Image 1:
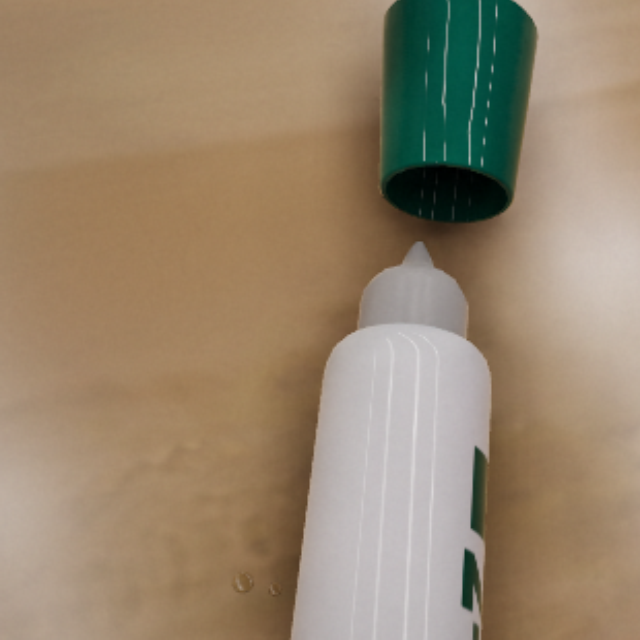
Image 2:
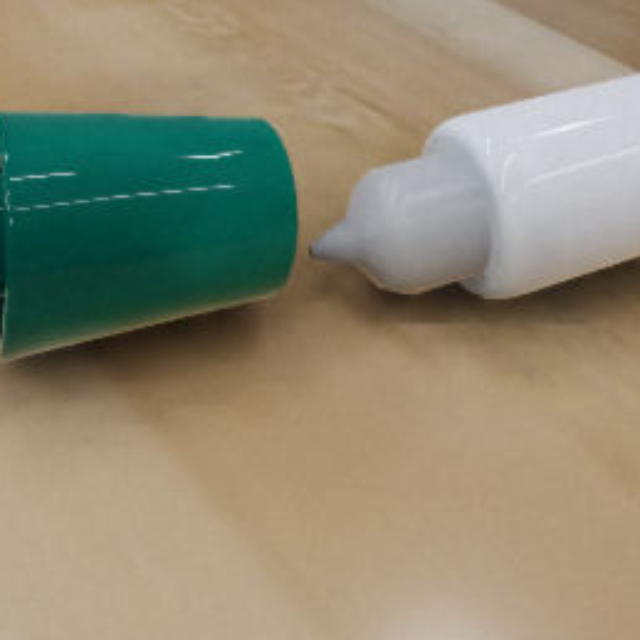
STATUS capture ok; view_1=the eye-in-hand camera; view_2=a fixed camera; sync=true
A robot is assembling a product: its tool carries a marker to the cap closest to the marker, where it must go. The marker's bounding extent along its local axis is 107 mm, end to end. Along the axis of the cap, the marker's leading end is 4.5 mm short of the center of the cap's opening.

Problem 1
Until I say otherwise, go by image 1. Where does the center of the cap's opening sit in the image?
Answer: (446, 195)

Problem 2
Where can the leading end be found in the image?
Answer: (419, 244)

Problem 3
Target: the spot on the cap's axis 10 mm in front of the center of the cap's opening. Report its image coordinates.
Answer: (439, 277)

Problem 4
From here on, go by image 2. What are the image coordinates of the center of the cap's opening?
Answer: (263, 204)

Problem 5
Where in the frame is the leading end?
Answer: (311, 252)

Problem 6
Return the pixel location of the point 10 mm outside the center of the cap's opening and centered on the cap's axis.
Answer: (364, 194)

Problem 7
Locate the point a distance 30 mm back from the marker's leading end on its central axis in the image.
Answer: (585, 176)

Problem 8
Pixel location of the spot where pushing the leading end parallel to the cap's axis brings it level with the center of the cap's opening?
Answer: (263, 259)

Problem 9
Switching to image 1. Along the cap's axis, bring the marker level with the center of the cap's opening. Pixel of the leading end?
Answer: (422, 208)

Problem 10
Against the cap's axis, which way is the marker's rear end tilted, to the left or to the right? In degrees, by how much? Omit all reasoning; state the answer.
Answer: right, 1°

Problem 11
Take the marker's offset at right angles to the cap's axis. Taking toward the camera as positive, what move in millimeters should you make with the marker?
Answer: 4 mm

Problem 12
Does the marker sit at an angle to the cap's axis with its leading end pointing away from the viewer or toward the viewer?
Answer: away

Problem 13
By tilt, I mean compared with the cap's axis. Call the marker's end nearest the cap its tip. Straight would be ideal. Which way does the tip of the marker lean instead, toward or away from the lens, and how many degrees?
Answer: Away from the lens, 10°

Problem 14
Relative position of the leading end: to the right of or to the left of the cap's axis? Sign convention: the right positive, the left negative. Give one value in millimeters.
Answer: -3

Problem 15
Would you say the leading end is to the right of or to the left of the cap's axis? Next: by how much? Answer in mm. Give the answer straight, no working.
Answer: left, 3 mm

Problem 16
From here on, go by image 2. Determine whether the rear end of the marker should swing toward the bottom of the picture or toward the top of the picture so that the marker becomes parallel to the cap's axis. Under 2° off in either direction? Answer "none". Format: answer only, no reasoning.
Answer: down

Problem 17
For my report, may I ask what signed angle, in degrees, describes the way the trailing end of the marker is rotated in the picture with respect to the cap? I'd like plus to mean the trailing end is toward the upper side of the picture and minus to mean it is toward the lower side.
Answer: +8°

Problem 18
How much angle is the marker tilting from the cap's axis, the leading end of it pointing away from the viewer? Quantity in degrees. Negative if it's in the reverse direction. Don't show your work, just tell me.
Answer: +7

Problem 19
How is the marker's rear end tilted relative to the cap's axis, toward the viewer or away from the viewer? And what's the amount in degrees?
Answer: toward, 7°
